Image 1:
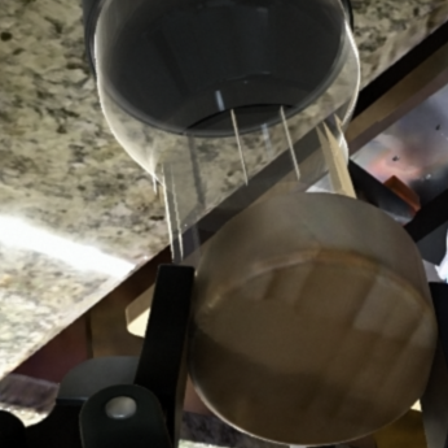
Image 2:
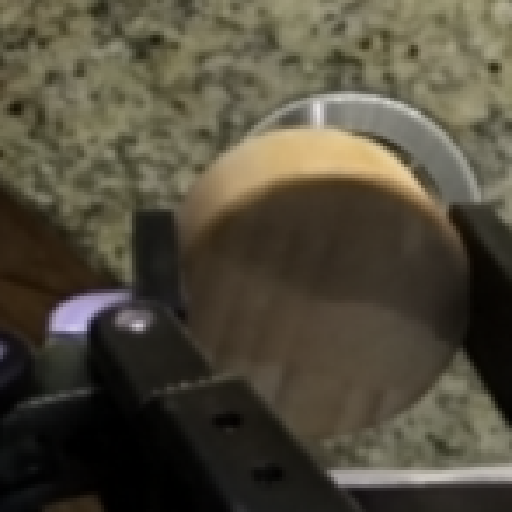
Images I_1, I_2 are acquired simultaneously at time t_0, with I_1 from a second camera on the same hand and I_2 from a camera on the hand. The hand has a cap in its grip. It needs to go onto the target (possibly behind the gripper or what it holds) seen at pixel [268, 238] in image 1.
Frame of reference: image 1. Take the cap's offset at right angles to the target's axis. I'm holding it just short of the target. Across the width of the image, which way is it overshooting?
To the right.

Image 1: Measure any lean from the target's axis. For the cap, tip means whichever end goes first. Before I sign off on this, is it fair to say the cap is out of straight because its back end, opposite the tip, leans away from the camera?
No

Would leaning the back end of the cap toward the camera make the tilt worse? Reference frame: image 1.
Yes

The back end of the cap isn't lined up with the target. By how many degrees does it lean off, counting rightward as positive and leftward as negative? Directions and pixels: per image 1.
-8°

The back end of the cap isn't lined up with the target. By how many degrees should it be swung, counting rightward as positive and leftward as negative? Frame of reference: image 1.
+8°

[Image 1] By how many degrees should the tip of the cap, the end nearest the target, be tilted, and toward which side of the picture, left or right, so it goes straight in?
8° to the left
